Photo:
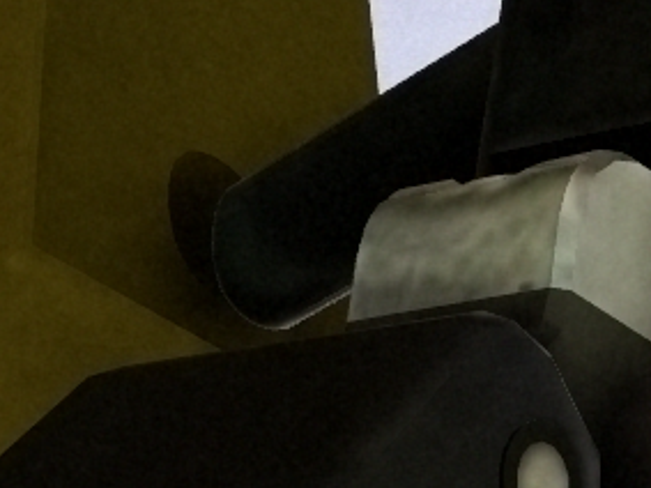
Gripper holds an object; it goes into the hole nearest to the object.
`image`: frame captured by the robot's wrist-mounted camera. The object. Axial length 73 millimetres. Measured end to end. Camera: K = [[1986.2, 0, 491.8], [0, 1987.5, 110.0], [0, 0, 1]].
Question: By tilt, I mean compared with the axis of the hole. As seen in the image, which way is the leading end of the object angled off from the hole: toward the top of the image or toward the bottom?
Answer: top
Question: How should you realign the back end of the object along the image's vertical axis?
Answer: Tilt it up
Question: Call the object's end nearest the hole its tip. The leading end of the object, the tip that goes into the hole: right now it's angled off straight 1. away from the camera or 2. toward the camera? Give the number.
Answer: 1
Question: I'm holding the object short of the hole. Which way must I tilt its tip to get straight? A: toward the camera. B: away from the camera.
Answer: A
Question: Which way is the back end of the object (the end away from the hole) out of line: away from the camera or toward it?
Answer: Toward it
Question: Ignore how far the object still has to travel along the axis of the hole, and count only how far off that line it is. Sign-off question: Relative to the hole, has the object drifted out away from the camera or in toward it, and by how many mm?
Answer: In toward the camera, 6.6 mm
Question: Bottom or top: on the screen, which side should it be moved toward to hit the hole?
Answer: top
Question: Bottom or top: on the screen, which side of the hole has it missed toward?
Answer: bottom
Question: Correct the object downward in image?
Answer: No
